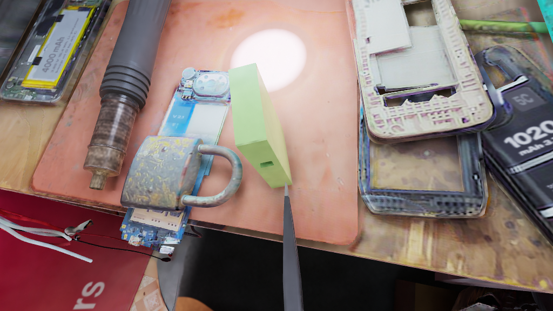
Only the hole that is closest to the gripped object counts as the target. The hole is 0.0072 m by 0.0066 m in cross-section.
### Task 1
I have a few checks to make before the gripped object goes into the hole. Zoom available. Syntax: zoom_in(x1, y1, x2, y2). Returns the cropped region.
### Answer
zoom_in(230, 130, 360, 260)
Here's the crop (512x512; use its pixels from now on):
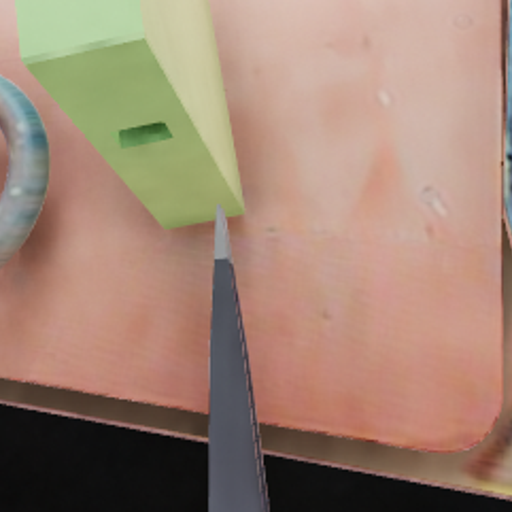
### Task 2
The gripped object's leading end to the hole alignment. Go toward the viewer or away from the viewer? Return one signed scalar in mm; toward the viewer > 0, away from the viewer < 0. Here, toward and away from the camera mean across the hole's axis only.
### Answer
-2
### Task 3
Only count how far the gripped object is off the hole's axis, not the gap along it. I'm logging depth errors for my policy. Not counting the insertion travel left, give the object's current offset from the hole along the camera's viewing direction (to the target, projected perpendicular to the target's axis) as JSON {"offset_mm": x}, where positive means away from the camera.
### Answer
{"offset_mm": -2}
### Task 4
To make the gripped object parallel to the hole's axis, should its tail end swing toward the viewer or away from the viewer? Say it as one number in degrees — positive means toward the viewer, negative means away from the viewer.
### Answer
-1
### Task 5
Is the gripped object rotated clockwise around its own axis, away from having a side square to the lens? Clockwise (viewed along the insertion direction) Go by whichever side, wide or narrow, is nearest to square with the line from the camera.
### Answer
No
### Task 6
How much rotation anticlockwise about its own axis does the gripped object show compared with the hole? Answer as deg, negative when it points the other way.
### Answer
3
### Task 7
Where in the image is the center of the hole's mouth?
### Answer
(142, 135)
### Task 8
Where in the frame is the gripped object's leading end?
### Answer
(220, 207)
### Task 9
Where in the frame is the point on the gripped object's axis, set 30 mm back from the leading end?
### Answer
(235, 458)
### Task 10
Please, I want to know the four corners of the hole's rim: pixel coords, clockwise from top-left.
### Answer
(108, 132), (163, 121), (174, 138), (121, 149)
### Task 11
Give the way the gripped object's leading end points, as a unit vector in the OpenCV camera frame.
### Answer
[-0.04, -0.92, 0.40]
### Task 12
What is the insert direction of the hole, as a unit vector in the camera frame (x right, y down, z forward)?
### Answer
[-0.14, -0.91, 0.39]
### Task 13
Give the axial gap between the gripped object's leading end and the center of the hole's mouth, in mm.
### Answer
12 mm
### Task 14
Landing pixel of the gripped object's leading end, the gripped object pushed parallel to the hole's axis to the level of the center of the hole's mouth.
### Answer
(206, 121)
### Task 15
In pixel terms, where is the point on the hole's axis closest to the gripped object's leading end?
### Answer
(154, 221)
